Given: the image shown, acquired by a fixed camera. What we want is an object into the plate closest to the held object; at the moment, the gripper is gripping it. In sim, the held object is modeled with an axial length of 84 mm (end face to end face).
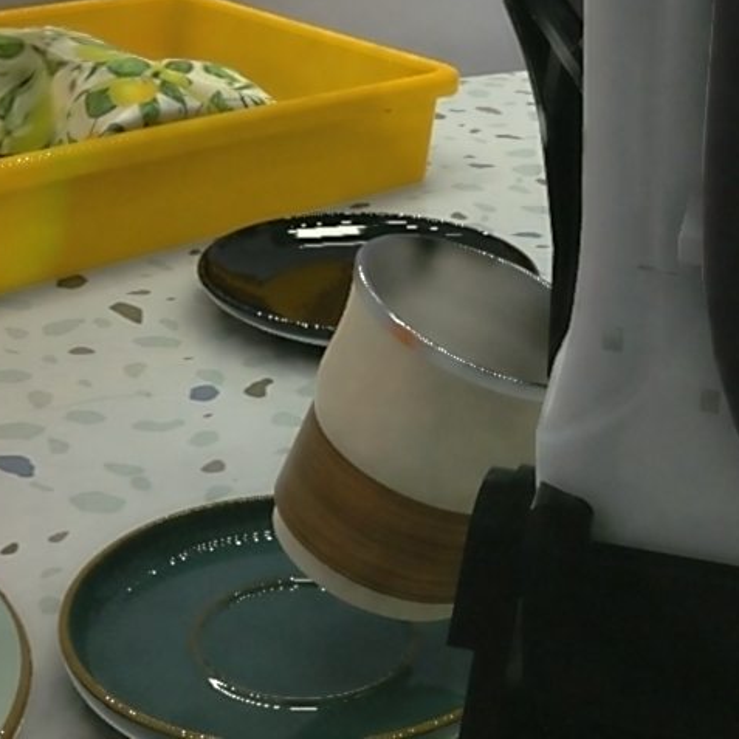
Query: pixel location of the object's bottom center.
[377, 550]

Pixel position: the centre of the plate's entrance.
[306, 605]

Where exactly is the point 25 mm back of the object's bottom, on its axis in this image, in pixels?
[409, 481]

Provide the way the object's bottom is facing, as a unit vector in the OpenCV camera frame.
[-0.41, 0.84, 0.36]

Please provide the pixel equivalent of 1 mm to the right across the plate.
3.4

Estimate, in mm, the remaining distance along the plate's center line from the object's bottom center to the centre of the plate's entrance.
22.4 mm

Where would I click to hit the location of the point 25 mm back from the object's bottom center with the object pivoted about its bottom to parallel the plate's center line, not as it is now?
[380, 473]

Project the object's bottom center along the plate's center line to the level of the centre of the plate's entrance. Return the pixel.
[374, 617]

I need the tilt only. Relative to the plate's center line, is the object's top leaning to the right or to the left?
right

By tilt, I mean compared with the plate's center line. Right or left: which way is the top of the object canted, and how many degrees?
Right, 19 degrees

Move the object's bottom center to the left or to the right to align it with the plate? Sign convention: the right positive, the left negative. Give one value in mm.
-20.0

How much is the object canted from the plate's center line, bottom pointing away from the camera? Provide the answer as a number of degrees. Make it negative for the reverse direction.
4

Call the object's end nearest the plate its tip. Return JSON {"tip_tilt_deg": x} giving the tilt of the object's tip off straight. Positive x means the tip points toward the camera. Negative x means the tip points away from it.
{"tip_tilt_deg": -4}

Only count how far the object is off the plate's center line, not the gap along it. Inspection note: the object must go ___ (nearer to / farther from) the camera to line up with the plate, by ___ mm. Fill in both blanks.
Farther from, 6.7 mm
